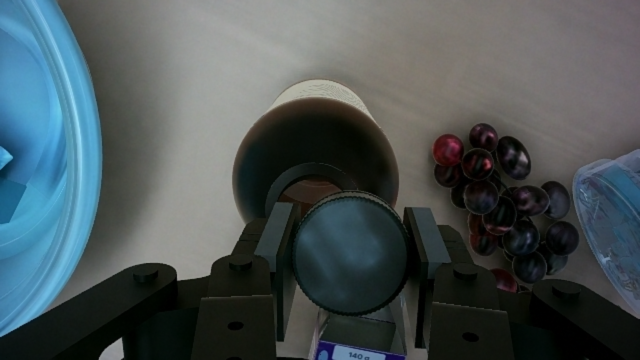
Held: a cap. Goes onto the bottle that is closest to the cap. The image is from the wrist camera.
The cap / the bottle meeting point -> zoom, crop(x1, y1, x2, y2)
crop(200, 70, 490, 360)
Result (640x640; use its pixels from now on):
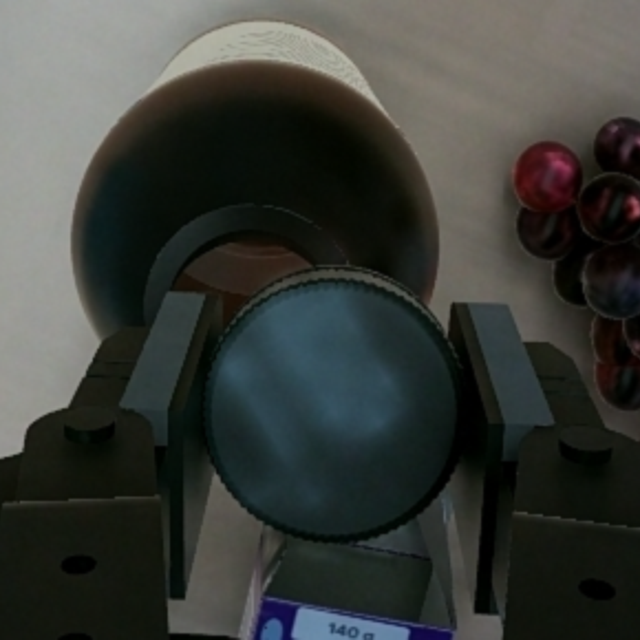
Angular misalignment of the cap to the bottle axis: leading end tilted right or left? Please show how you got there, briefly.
Leading end at (333, 388)
10 mm back along its center line: (333, 402)
If it were straight, that would be at (337, 419)
The difference has a component of 3.6 px left
At about 8.6 px/mm, that's 3.6 / 8.6 = 0.4 mm
Its tail end leans asin(0.4 / 10) = 2° that way, so its leading end points right
Answer: right
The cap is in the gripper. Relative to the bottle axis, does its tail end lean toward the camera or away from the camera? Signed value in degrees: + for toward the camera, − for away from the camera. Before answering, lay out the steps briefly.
If it were straight, the cap would be seen about 21° from end-on
It's seen about 9° from end-on
Its tail end leans 21 - 9 = 12° toward the camera, so its leading end points away from the camera
Answer: 12
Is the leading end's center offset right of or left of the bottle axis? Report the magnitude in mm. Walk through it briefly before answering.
Leading end at (333, 388), bottle at (251, 310)
Gap along the axis ≈ 30.9 mm
Pushed straight on, it lands at (323, 312)
Its miss has a component of 72.5 px right
Scale that way ≈ 6.73 px/mm
Offset = 72.5 / 6.73 = 10.8 mm
Answer: 10.8 mm right
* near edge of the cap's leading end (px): (330, 264)
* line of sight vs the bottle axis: 18 degrees
